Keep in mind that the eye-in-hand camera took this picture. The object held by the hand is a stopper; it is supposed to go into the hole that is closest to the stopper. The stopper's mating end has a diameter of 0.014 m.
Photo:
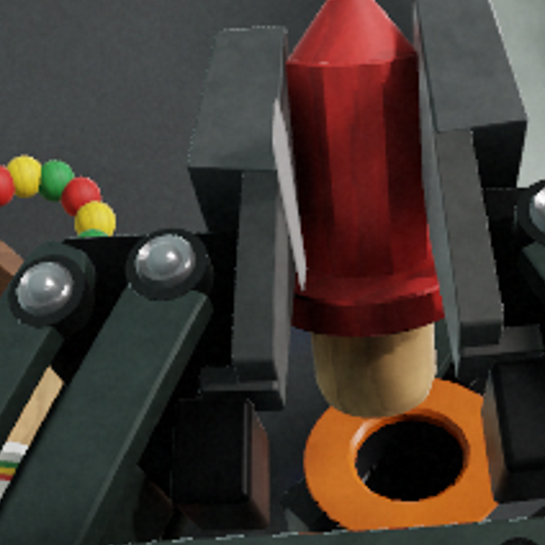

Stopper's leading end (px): [377, 389]
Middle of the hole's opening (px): [408, 453]
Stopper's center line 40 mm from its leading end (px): [352, 48]
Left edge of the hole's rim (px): [351, 458]
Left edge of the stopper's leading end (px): [320, 393]
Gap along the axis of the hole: 0.0133 m
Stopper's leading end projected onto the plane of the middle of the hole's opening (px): [385, 455]
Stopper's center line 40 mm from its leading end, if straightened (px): [343, 80]

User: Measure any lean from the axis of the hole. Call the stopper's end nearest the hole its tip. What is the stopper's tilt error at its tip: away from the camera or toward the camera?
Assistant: The tip is off by 15° toward the camera.

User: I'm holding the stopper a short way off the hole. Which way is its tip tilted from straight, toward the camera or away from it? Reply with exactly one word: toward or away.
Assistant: toward
